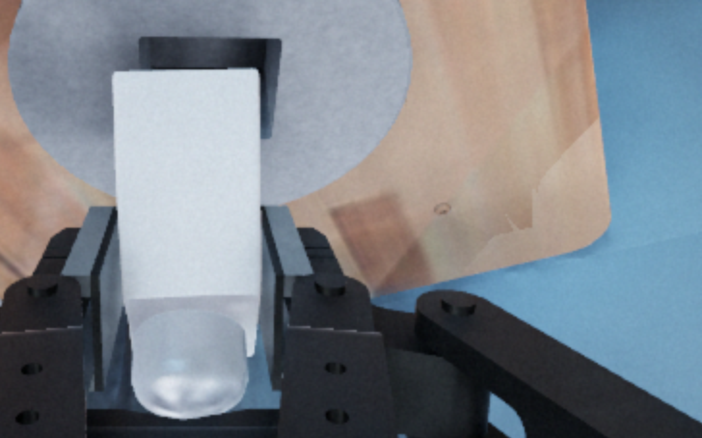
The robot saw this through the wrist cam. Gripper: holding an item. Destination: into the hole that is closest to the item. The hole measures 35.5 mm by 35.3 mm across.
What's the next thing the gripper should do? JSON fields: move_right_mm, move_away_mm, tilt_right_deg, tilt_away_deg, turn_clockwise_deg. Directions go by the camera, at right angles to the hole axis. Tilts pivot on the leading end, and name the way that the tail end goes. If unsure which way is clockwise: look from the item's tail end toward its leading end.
{"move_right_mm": 5.4, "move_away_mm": -0.2, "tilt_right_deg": -1, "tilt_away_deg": -4, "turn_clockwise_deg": 2}
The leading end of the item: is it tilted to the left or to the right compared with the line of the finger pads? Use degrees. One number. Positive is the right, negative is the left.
0
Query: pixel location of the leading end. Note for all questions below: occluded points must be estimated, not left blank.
(188, 117)
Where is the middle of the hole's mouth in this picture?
(209, 91)
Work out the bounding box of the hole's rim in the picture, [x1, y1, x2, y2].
[138, 36, 282, 139]
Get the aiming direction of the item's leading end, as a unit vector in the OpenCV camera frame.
[0.00, -0.74, 0.67]
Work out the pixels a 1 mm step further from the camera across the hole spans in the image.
2.9
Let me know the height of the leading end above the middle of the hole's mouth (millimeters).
10 mm
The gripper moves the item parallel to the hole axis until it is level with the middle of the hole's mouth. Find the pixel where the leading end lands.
(188, 91)
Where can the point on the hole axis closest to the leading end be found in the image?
(209, 116)
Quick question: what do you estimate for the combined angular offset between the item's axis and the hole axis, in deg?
4°
